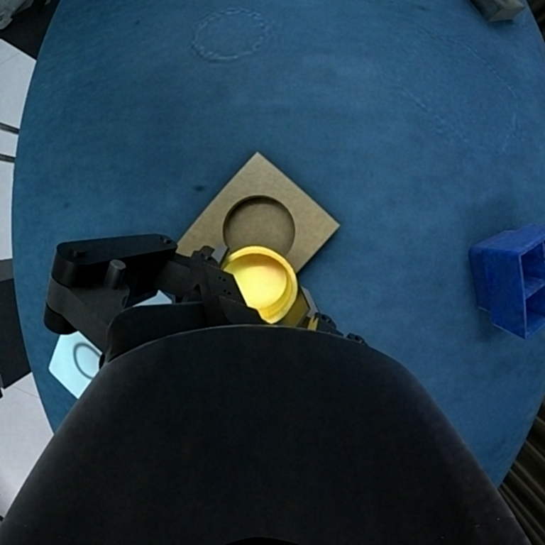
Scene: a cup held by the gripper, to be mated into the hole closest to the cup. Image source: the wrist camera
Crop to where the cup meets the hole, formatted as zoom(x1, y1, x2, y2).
zoom(130, 100, 430, 400)
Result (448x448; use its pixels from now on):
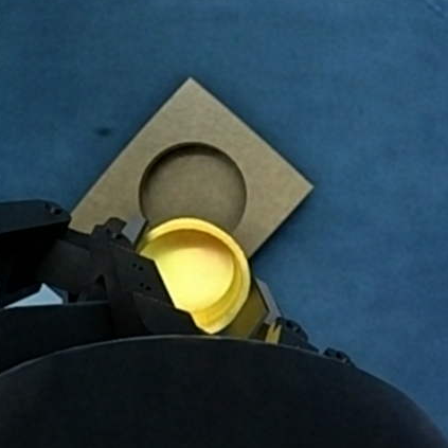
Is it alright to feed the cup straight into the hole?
No. Swing the cup's rear end 4° to the left and 10° toward the top of the picture, pivoting on its leading end. Shift the cup 1.4 mm to the right and 29.2 mm toward the top of the picture. Then slide it straight in.
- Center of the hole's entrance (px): x=192, y=195
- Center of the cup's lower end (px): x=187, y=266
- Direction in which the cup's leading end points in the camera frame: [-0.04, -0.30, 0.95]
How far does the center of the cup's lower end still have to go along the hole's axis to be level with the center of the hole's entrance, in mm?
Unclear from nearly end-on: about 0 to 11 mm. A side view would settle it.
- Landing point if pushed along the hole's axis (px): x=189, y=263
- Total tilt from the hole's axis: 10°
